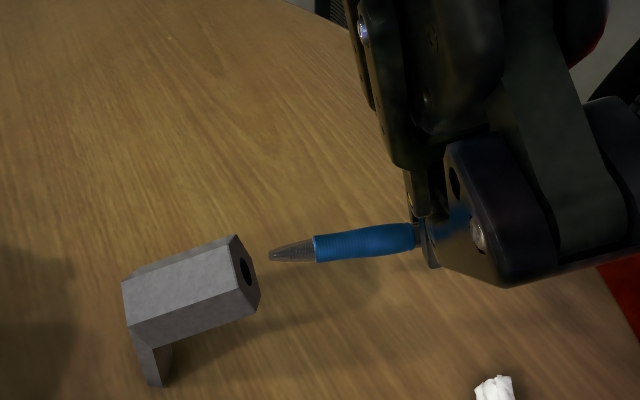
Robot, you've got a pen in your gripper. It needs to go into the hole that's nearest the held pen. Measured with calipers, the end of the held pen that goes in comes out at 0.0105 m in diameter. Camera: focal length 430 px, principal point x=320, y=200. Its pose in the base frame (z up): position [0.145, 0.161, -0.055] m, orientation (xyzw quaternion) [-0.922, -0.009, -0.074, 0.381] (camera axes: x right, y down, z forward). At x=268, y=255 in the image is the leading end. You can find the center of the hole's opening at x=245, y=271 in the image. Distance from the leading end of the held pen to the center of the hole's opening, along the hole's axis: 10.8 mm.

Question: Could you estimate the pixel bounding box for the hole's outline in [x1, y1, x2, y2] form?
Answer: [239, 257, 251, 286]
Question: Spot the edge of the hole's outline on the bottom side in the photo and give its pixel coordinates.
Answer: x=250, y=286
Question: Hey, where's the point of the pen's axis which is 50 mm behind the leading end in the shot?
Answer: x=401, y=238
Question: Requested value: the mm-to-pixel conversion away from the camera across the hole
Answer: 0.7
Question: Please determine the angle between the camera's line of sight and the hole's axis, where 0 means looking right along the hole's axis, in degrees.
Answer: 75°
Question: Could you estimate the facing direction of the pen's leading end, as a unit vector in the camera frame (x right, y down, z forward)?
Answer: [-0.99, 0.12, -0.10]
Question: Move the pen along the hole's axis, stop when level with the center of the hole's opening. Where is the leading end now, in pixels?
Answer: x=240, y=265
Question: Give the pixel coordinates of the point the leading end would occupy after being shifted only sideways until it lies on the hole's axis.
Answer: x=272, y=262
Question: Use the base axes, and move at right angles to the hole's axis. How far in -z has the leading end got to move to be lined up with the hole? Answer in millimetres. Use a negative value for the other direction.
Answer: 4.5
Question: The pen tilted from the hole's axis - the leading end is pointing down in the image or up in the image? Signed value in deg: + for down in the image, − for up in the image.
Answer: -12
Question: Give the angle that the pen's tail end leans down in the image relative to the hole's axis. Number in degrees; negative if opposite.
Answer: 12
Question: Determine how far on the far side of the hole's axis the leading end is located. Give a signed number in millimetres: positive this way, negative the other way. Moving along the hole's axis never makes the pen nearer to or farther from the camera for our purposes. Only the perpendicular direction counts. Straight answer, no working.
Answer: -4.2
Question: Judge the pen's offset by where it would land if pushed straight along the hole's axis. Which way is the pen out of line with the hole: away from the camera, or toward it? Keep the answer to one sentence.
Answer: It is out of line toward the camera.
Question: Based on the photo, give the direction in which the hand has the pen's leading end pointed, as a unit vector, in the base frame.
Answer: [-0.98, -0.12, -0.15]
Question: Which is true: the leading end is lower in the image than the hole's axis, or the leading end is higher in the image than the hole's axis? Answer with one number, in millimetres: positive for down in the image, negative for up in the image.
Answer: -2.7
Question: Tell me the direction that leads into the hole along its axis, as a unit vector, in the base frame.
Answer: [-0.90, -0.17, -0.40]
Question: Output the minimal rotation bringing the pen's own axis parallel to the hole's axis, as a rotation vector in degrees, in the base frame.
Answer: [1, -15, 4]
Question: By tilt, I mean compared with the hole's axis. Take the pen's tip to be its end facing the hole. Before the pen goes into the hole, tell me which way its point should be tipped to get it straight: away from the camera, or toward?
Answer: Away
